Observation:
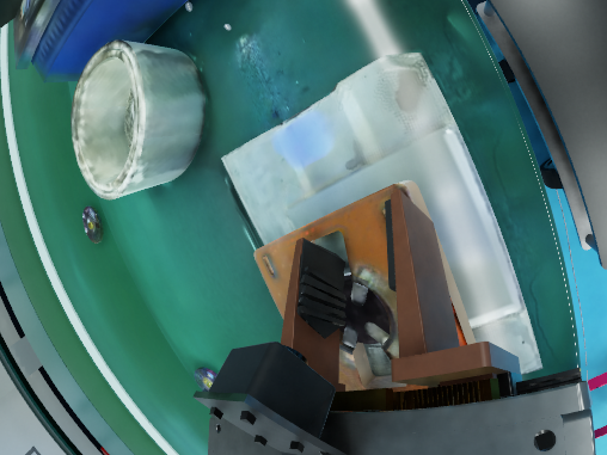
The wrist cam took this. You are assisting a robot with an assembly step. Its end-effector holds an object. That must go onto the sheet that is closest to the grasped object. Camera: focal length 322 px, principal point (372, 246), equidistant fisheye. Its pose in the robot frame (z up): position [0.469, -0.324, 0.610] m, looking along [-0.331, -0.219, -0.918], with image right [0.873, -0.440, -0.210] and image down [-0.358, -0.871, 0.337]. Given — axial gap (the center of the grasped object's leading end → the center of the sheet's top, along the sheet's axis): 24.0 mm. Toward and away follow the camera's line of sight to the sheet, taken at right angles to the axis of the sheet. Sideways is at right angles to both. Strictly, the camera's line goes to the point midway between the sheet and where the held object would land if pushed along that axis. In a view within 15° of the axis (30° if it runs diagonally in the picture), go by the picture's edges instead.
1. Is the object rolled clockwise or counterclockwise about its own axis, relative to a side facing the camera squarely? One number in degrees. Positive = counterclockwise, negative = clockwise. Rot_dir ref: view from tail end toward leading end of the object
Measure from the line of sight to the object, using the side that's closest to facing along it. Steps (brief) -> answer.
Across its leading end, its midline runs from (326, 215) to (402, 386)
Square to the camera, that would run from (299, 238) to (436, 375)
So it's rolled about 26° clockwise
Answer: -26

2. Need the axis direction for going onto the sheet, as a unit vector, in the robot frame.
[0.00, 0.00, -1.00]

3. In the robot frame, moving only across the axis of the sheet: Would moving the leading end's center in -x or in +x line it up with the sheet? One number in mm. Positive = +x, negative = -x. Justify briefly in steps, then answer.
Move right ≈ 1.2 mm, along [0.68, -0.73, 0.00]
Move away from the camera ≈ -12.8 mm, along [-0.73, -0.68, 0.00]
x: 1.2 × 0.68 + -12.8 × -0.73 = 10.2 mm
Answer: 10.2

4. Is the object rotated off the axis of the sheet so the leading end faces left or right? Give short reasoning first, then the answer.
Leading end at (366, 308)
10 mm back along its center line: (358, 316)
If it were straight, that would be at (362, 318)
The difference has a component of 4.4 px left
At about 1.95 px/mm, that's 4.4 / 1.95 = 2.3 mm
Its tail end leans asin(2.3 / 10) = 13° that way, so its leading end points right
Answer: right

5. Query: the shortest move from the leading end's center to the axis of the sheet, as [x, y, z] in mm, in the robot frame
[10.3, 7.8, 0.0]

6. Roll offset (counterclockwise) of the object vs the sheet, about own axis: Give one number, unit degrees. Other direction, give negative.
-1

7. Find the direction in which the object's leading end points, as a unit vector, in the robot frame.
[0.19, -0.13, -0.97]

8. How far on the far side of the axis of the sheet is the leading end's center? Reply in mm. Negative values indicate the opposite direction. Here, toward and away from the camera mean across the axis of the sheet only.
12.8

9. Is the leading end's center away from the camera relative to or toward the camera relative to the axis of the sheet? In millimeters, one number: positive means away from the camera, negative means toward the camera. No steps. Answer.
12.8

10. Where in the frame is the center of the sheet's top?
(385, 271)

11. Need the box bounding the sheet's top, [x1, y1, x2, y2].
[215, 40, 543, 413]

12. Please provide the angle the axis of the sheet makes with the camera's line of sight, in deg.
26 deg

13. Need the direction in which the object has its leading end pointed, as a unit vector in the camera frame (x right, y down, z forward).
[0.43, -0.28, 0.86]

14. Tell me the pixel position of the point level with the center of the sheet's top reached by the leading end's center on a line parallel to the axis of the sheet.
(375, 288)
